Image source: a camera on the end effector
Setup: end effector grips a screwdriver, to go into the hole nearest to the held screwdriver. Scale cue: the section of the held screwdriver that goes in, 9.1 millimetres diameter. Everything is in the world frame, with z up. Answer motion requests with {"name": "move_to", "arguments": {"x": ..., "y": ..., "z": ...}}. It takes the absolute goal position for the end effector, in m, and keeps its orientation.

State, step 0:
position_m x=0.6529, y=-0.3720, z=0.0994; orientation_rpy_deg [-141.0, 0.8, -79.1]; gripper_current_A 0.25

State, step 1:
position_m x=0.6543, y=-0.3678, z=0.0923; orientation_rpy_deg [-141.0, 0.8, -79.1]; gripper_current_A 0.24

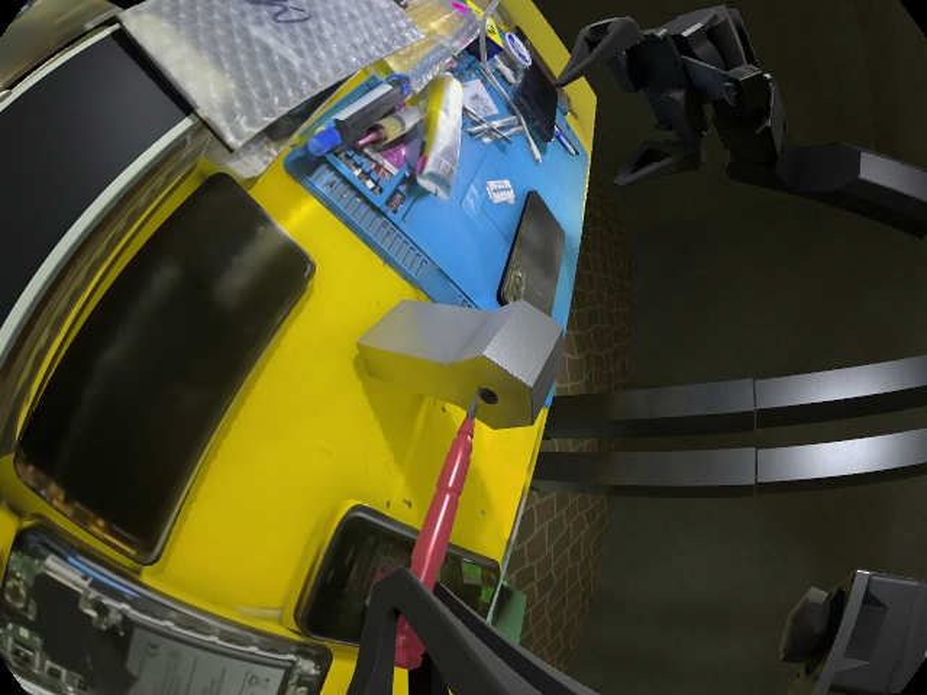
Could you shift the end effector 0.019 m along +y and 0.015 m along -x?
{"name": "move_to", "arguments": {"x": 0.6393, "y": -0.3488, "z": 0.0923}}
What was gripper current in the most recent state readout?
0.24 A
